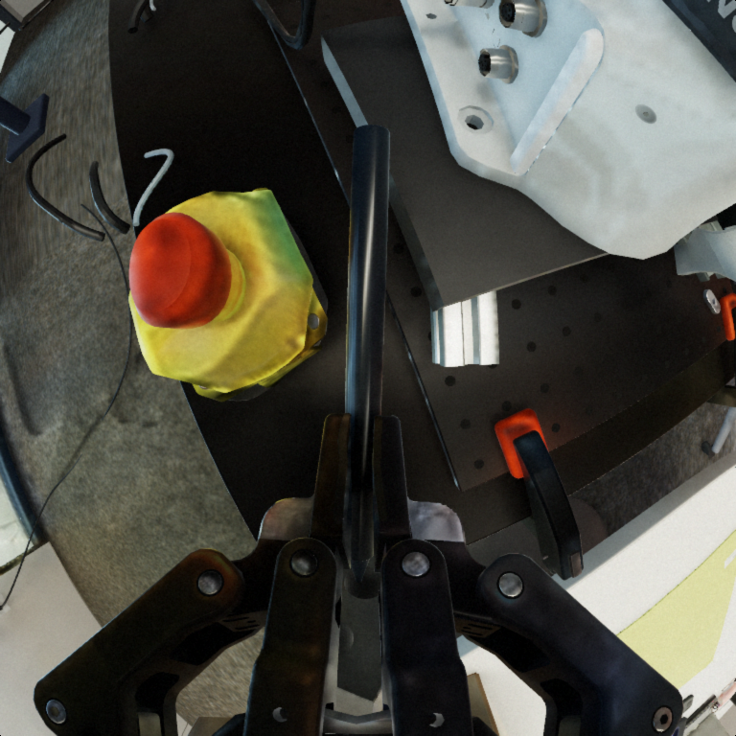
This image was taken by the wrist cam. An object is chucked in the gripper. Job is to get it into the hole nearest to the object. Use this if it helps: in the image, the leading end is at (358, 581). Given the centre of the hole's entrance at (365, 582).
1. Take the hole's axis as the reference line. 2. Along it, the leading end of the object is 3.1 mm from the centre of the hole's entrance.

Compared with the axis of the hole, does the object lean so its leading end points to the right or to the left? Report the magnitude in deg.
0 degrees
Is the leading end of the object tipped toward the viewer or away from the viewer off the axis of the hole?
Toward
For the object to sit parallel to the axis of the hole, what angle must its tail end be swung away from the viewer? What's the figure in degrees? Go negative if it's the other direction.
-10
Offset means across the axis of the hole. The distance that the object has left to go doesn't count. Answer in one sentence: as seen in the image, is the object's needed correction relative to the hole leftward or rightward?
Its needed correction is rightward.
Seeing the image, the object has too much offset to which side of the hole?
The left
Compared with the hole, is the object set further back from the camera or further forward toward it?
Further forward
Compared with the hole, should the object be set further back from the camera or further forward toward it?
Further back
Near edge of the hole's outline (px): (364, 599)
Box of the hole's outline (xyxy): [344, 566, 386, 598]
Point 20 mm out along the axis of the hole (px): (366, 548)
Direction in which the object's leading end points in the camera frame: [-0.03, 0.98, 0.20]
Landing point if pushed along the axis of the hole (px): (358, 585)
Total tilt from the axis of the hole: 10 degrees
